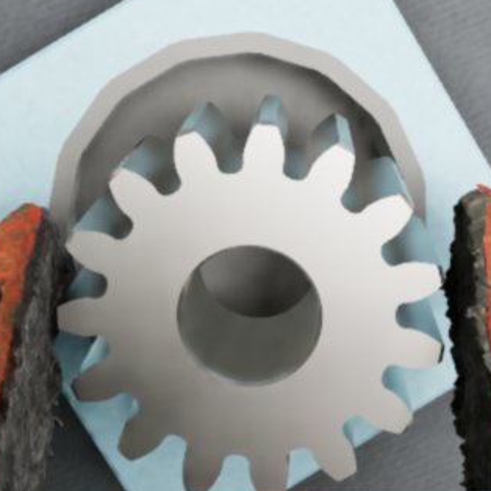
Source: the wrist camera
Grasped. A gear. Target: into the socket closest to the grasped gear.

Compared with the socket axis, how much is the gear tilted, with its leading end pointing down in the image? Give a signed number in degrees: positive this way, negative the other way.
-3
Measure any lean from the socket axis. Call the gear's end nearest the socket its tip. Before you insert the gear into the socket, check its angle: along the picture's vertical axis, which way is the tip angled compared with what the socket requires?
Up
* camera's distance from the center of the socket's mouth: 16.6 cm
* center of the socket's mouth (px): (239, 223)
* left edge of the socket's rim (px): (66, 225)
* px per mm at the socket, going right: 7.6
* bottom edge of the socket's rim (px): (239, 390)
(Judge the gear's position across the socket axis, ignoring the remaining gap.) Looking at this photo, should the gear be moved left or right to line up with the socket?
It should be moved left.
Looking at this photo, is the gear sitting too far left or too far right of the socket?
It's sitting too far right.
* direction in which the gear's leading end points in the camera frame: [0.04, -0.12, 0.99]
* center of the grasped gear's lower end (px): (258, 259)
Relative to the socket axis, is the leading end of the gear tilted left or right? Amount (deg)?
right, 6°
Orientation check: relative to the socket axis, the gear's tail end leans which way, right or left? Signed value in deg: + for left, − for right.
6
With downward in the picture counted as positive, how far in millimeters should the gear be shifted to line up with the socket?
-4 mm
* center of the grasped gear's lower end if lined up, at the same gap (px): (242, 231)
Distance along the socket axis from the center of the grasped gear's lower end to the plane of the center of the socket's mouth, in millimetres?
Can't tell exactly from nearly end-on: roughly 0 to 16 mm. A side view would settle it.
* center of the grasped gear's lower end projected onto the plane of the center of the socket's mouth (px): (254, 250)
